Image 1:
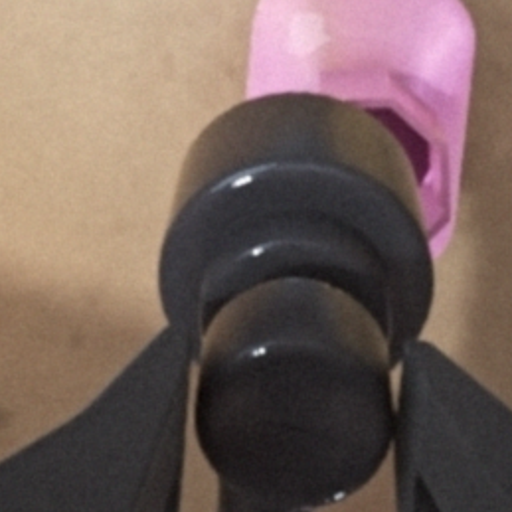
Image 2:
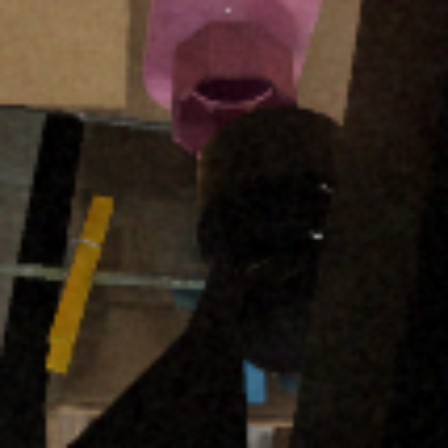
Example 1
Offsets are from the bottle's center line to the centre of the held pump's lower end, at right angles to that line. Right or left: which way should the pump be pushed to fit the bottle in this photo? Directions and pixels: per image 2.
It should be pushed to the left.
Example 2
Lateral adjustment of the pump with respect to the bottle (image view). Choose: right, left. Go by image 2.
Left
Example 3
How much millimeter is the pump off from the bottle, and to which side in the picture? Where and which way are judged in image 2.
9 mm to the right
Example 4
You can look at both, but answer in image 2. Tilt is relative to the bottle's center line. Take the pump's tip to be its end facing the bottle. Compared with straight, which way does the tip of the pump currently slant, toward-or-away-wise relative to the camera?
Away from the camera
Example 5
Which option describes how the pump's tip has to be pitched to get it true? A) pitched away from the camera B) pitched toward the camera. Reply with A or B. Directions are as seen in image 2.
B
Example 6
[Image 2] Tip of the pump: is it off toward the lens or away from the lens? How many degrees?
Away from the lens, 7°
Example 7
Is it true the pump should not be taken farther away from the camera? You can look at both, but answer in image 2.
Yes
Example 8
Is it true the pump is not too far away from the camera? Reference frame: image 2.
No
